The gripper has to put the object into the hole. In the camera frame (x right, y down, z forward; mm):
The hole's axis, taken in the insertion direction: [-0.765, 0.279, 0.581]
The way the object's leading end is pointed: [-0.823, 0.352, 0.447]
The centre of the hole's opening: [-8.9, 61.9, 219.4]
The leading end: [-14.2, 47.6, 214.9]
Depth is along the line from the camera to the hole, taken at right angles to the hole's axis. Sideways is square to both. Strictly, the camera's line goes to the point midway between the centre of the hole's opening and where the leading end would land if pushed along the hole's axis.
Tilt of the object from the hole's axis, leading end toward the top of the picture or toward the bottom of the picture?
down
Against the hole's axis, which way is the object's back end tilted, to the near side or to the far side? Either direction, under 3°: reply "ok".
far side
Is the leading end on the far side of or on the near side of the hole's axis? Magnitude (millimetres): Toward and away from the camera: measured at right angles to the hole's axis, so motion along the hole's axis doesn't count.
7.9 mm to the near side
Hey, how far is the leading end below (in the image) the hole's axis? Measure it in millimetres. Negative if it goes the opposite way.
-13.6
